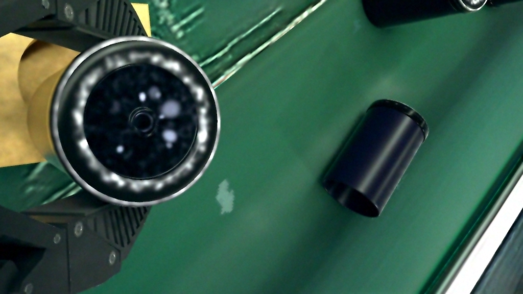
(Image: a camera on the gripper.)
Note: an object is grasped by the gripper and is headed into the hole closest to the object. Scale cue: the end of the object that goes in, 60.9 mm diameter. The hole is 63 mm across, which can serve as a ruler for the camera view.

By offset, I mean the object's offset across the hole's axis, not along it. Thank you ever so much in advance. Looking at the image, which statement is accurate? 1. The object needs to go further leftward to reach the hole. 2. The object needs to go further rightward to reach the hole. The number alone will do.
1

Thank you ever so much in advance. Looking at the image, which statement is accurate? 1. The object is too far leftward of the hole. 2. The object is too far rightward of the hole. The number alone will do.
2

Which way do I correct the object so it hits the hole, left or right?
left

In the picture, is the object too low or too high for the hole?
It's too low in the picture.
